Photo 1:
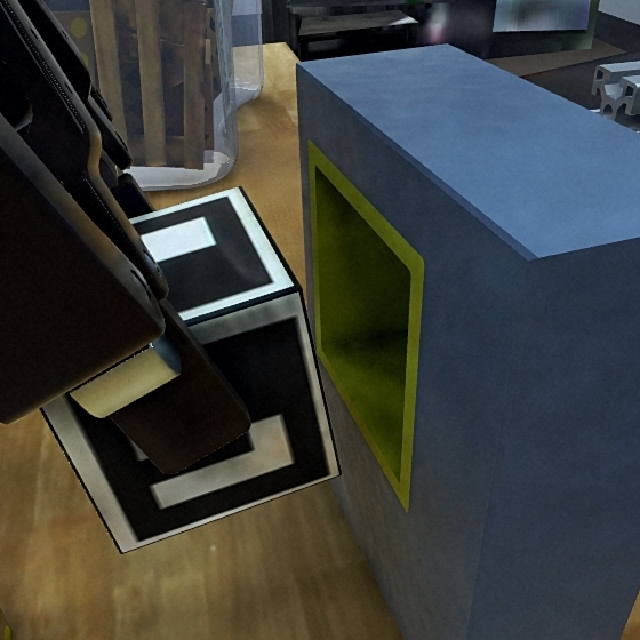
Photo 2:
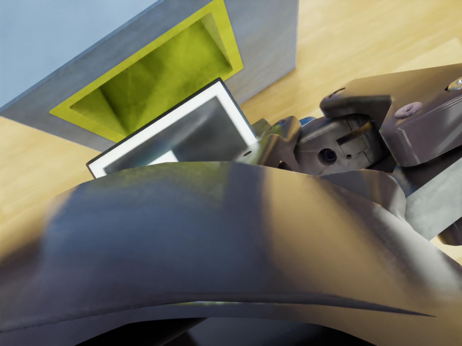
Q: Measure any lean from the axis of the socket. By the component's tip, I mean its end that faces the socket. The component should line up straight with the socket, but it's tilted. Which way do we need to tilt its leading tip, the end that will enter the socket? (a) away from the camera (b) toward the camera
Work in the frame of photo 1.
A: a
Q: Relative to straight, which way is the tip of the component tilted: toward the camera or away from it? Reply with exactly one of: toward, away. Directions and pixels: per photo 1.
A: toward
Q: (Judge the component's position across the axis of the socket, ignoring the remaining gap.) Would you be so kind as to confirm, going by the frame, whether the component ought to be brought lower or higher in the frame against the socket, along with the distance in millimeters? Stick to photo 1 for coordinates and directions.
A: Lower, 1.8 mm
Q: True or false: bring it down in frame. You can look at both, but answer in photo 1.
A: True
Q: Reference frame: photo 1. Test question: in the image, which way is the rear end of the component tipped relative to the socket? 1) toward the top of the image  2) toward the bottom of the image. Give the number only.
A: 2
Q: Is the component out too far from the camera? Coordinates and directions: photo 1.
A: Yes
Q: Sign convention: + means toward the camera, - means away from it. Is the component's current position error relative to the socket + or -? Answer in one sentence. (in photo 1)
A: The error is -.
